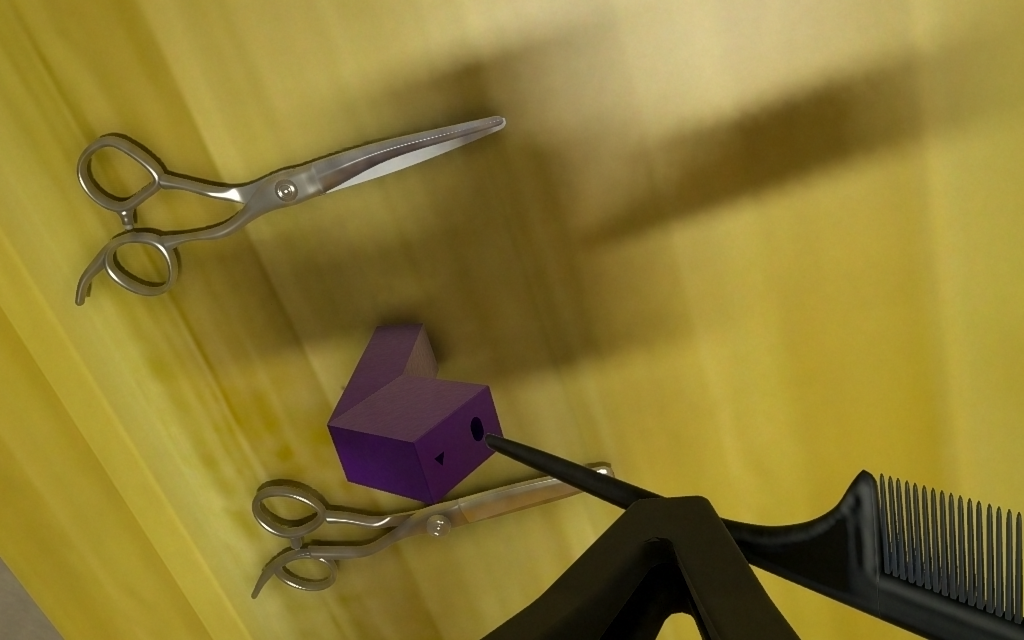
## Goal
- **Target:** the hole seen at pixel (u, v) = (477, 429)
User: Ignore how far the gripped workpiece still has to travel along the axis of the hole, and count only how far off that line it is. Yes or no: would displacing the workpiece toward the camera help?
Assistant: No
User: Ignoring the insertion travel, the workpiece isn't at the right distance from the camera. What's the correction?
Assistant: Move it farther from the camera.
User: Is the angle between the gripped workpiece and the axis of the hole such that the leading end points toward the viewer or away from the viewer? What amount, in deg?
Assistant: Away, 7 degrees
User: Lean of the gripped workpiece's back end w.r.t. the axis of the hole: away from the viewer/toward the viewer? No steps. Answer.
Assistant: Toward
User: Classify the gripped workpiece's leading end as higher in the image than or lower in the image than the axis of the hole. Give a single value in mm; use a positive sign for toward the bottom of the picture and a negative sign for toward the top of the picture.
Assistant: 2.3
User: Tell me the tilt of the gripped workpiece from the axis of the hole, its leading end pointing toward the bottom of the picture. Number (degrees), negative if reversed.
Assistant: -7
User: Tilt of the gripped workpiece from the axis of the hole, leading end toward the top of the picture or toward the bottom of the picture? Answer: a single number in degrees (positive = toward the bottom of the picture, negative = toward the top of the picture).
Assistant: -7
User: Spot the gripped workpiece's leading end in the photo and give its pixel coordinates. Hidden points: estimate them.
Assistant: [486, 439]
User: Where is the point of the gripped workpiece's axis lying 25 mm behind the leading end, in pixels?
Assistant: [554, 467]
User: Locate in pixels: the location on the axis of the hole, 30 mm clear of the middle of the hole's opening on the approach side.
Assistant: [561, 443]
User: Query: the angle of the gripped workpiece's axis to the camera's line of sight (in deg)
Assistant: 42 degrees
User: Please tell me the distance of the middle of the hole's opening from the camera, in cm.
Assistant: 23.2 cm
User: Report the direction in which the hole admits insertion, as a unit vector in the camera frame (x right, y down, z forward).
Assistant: [-0.76, -0.04, 0.65]
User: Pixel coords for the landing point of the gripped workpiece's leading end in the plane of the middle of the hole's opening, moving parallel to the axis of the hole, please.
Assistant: [432, 429]
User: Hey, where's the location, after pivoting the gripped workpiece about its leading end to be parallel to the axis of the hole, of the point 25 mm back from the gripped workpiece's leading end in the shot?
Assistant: [566, 454]
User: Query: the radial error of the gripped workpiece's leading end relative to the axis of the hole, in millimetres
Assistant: 17.8 mm
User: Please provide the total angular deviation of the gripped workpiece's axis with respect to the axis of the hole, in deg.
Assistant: 10 degrees
